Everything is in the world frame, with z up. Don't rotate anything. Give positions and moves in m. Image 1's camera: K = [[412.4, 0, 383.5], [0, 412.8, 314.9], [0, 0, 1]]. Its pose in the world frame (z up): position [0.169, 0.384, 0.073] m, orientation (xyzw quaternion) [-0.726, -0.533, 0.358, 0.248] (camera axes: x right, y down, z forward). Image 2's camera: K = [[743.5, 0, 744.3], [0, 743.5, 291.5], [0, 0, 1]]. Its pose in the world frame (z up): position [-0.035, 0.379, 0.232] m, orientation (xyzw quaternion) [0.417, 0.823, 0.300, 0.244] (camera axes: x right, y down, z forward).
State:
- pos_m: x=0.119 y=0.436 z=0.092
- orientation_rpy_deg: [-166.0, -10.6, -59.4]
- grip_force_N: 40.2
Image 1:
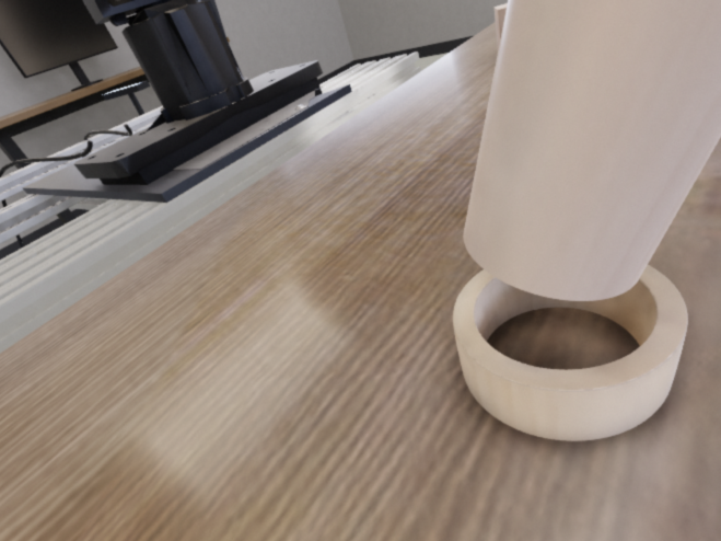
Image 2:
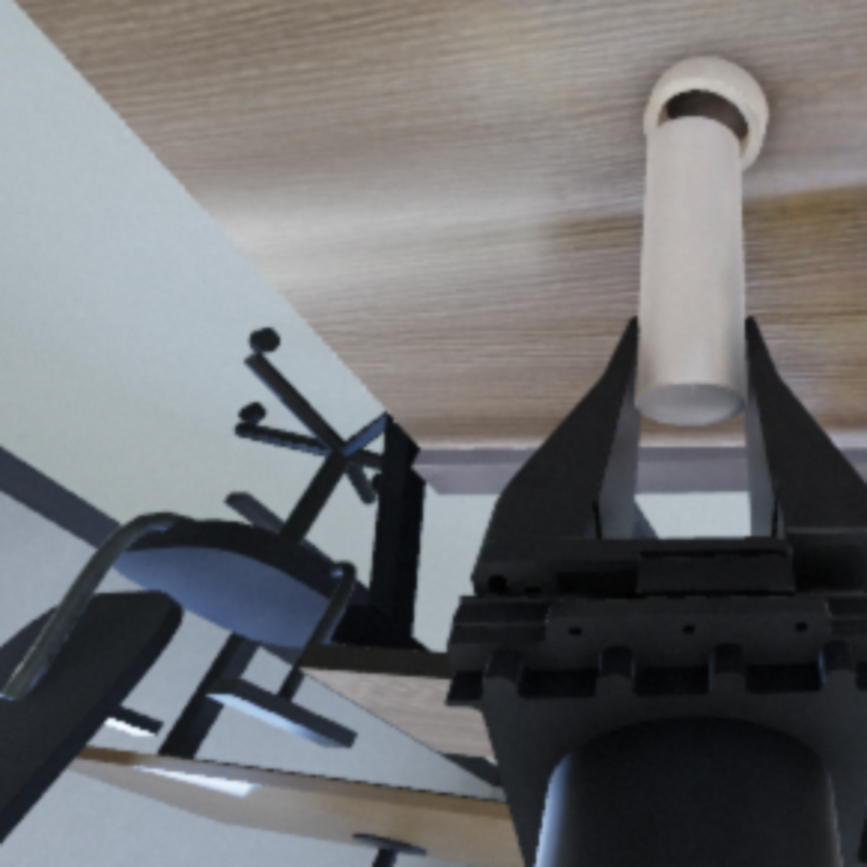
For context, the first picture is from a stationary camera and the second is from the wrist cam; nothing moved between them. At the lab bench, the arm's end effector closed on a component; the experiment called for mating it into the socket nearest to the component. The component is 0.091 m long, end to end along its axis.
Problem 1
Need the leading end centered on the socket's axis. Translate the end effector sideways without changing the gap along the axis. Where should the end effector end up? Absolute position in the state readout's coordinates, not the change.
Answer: x=0.120 y=0.437 z=0.092
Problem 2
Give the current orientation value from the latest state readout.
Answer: [-166.0, -10.6, -59.4]
